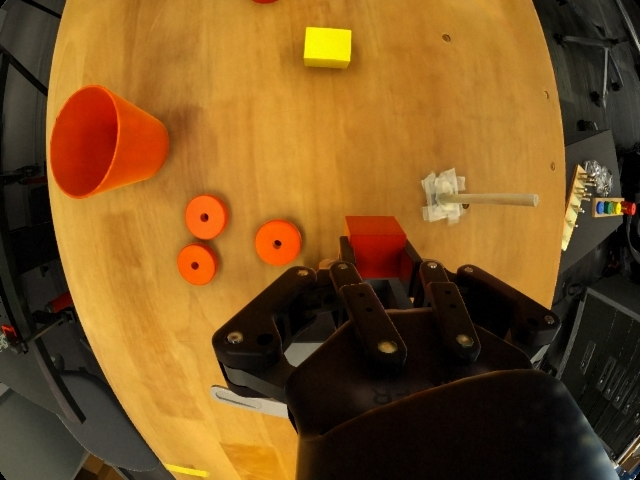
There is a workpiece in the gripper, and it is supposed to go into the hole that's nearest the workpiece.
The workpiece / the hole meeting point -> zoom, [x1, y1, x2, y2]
[310, 220, 440, 350]
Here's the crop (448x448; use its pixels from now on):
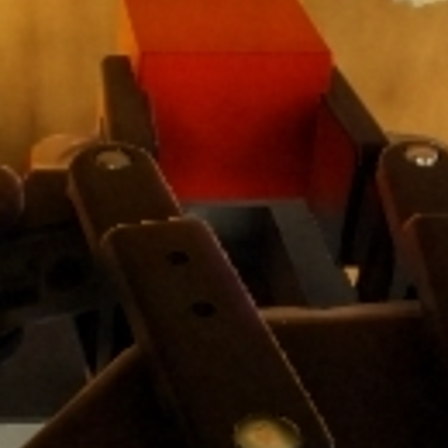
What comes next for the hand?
Turn the workpiece 2° counterclockwise, as seen from its back end. Move the workpiece 10.3 mm to the near side. Then guide it straight in.
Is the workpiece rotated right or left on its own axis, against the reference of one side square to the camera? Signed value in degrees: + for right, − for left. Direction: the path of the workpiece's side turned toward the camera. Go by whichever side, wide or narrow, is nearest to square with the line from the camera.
+12
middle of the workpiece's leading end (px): [210, 155]
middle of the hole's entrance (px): [199, 260]
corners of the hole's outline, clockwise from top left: [96, 211], [268, 204], [315, 314], [114, 326]
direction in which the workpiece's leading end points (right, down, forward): [0.01, 0.91, 0.42]
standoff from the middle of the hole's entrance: 17.2 mm
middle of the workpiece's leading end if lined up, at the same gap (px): [207, 183]
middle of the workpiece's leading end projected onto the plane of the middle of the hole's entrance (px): [203, 230]
